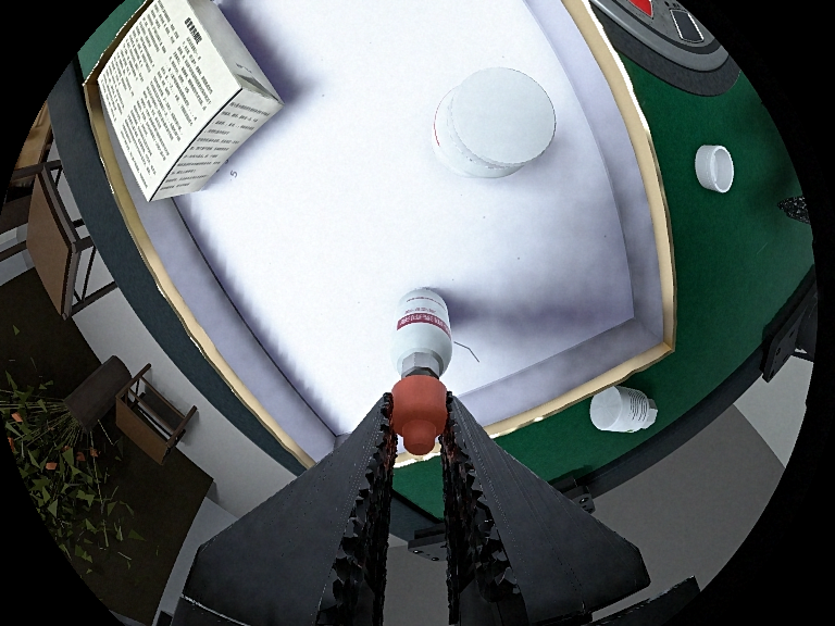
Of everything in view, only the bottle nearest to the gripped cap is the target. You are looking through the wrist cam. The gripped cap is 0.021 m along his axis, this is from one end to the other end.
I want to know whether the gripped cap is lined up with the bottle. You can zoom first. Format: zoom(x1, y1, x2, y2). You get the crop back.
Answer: zoom(370, 340, 520, 490)
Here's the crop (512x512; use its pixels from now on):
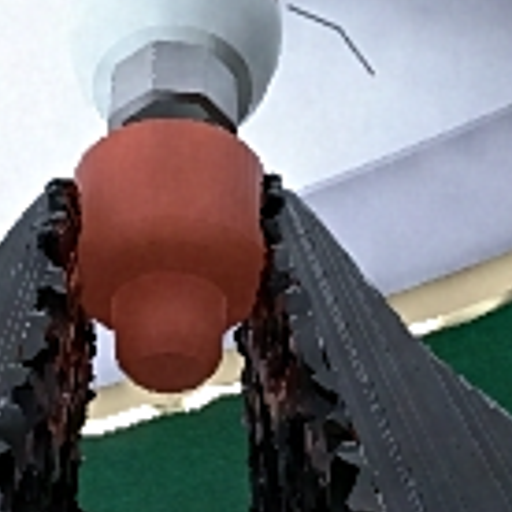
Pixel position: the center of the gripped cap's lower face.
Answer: (169, 188)
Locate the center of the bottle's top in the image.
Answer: (171, 143)
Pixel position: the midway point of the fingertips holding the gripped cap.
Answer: (167, 228)
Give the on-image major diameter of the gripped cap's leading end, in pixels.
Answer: 198
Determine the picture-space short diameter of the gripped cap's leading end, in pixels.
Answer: 132
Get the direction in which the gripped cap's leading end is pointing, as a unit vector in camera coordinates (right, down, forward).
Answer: [0.01, -0.52, 0.85]
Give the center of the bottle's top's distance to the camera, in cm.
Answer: 10.6 cm
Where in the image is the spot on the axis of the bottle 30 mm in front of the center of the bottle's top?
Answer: (170, 371)
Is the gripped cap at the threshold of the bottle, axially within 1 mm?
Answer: No
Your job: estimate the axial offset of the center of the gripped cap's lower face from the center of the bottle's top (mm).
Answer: 9.2
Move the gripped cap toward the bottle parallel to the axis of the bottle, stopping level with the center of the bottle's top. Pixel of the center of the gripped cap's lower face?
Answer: (170, 128)
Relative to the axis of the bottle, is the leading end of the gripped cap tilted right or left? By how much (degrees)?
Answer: 0 deg
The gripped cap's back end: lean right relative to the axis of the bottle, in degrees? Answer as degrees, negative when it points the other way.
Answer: 0
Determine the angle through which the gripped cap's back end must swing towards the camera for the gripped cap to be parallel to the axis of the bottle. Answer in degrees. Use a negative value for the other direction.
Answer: 6
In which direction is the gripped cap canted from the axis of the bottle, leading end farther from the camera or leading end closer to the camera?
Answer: Closer
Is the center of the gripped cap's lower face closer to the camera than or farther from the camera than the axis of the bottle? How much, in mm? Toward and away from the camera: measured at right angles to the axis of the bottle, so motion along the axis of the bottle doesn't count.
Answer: 2.0 mm closer
